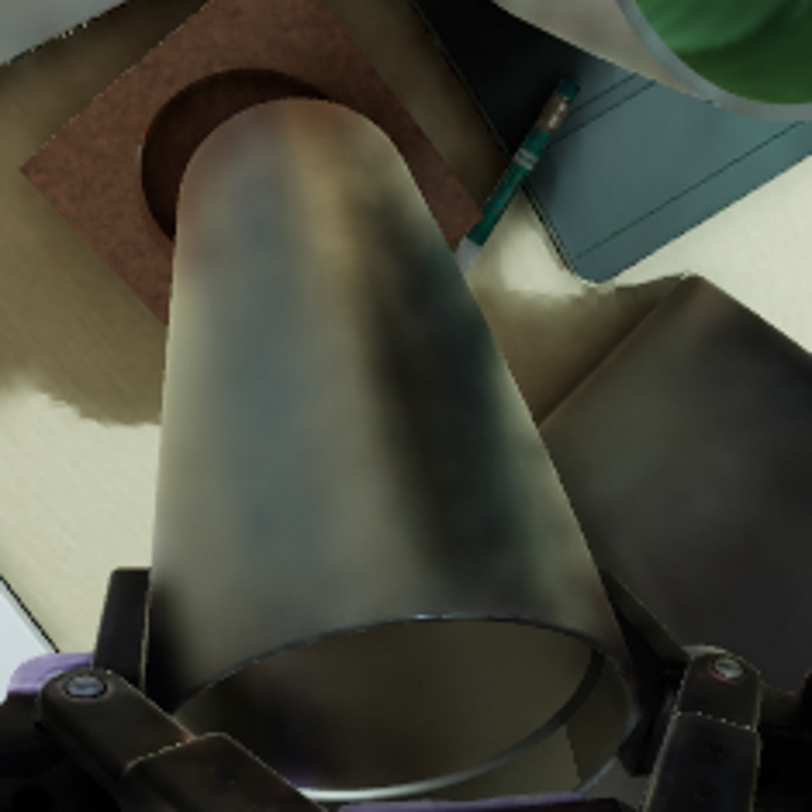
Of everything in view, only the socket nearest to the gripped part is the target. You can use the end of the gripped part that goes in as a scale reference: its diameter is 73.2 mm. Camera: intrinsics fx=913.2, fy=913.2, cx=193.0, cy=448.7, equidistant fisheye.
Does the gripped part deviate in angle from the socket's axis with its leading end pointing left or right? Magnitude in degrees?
3.3° left
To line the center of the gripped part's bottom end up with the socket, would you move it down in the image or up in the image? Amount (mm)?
3.5 mm up
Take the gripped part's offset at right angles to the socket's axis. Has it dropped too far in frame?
Yes
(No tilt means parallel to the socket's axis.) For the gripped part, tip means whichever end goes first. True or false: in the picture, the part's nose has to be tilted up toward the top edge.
False
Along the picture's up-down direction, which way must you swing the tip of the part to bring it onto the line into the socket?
Downward
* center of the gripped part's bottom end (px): x=295, y=205
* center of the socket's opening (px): x=250, y=183
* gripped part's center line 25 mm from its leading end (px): x=303, y=243
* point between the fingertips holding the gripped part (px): x=360, y=590
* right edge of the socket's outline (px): x=367, y=187
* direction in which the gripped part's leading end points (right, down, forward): [0.00, -0.66, 0.75]
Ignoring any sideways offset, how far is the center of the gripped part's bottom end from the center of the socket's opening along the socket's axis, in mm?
Can't tell exactly when looking along the axis: about 0 to 19 mm. A side view would help.
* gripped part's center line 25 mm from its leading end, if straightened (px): x=299, y=227
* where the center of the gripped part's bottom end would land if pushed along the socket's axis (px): x=293, y=194
